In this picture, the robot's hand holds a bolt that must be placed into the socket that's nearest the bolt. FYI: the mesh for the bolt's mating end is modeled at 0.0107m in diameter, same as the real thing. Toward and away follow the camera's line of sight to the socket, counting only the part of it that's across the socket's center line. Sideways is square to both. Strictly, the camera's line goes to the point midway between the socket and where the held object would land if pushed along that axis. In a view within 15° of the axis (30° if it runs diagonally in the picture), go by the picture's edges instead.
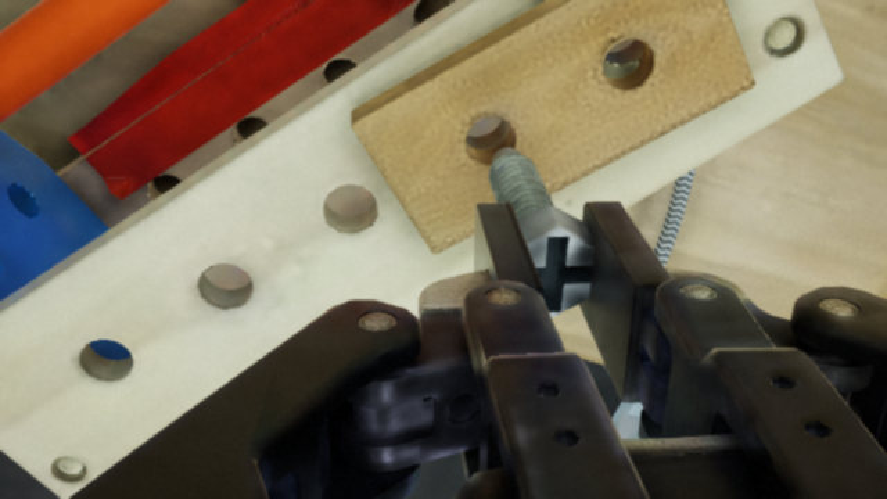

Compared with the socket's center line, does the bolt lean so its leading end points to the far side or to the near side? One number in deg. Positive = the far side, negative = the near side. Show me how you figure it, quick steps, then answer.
If it were straight, the bolt would be seen about 26° from end-on
It's seen about 27° from end-on
Its tail end leans 27 - 26 = 1° to the far side, so its leading end points to the near side
Final answer: -1
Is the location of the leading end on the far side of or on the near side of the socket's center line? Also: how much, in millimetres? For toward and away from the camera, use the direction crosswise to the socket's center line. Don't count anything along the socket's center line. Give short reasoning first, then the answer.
Leading end at (506, 160), socket at (491, 141)
Gap along the axis ≈ 7.8 mm
Pushed straight in, it lands at (501, 147)
Its miss has a component of 10.0 px to the far side
Scale that way ≈ 3.8 px/mm
Offset = 10.0 / 3.8 = 2.6 mm
Final answer: far side, 2.6 mm
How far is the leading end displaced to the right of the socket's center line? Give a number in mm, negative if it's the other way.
1.6
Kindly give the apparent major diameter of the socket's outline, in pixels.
51 px
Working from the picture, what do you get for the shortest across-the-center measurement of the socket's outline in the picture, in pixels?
46 px
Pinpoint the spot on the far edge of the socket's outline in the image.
(500, 162)
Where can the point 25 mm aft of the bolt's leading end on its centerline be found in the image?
(527, 210)
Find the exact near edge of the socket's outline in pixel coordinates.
(482, 119)
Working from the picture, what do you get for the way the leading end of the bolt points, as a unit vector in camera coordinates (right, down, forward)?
[-0.11, -0.50, 0.86]
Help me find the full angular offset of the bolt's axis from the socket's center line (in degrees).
1°
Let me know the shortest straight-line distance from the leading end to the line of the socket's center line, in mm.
3.1 mm
